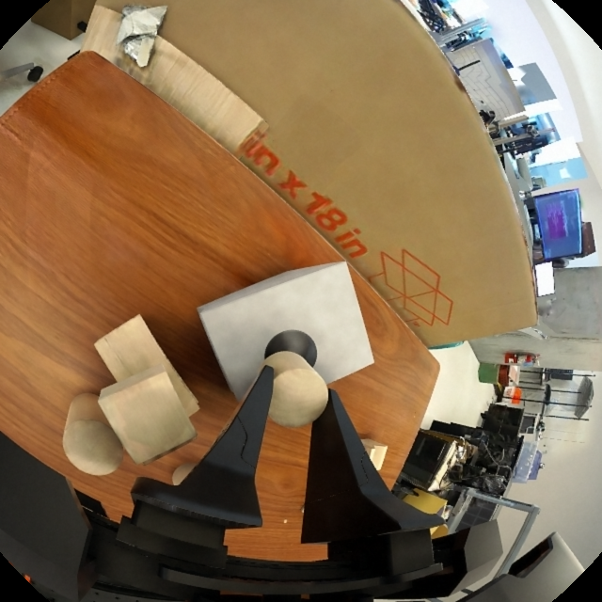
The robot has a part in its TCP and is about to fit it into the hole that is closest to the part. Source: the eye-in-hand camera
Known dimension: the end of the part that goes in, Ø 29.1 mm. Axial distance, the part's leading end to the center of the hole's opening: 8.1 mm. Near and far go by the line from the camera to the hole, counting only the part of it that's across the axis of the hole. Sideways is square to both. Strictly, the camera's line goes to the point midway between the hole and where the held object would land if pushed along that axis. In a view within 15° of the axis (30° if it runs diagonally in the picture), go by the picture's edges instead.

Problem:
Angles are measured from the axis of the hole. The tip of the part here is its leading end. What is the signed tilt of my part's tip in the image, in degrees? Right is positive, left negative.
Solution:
-2°

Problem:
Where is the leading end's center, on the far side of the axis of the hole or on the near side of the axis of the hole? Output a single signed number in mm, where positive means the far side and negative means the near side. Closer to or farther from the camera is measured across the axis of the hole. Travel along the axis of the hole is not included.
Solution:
5.3

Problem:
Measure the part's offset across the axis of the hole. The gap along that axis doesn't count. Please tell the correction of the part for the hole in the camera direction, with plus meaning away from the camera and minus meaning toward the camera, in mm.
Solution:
-5.3 mm

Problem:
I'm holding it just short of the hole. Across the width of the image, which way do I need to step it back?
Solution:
To the right.

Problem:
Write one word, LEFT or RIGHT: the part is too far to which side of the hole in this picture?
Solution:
LEFT
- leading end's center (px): [284, 376]
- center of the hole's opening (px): [291, 355]
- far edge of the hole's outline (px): [303, 376]
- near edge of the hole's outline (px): [278, 333]
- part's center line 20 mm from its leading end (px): [292, 390]
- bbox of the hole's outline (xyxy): [264, 329, 317, 380]
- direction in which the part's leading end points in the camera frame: [-0.26, -0.07, 0.96]
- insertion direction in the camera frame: [-0.24, -0.10, 0.97]
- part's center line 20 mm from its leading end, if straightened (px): [291, 391]
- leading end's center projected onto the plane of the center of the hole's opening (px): [281, 371]
